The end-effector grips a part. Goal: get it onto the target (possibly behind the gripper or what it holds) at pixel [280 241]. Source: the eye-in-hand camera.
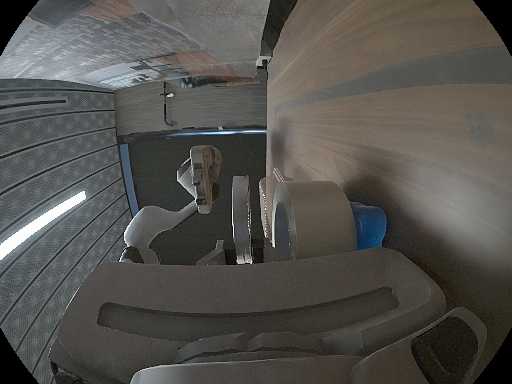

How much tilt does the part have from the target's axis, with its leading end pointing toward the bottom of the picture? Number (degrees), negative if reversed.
-1
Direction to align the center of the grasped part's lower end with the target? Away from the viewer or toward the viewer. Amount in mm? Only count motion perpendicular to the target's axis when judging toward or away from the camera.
Unclear from this view: probably between 9.0 mm toward and 12.0 mm away. I'd look again from closer, or from another side.
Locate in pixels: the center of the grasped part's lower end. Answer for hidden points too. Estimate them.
(249,219)
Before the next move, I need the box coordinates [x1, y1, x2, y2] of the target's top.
[271, 180, 295, 301]
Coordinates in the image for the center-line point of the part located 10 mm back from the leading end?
(239,219)
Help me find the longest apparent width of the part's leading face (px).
90 px
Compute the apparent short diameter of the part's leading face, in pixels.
4 px
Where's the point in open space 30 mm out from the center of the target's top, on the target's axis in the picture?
(249,242)
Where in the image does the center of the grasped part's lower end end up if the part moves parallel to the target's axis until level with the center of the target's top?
(279,218)
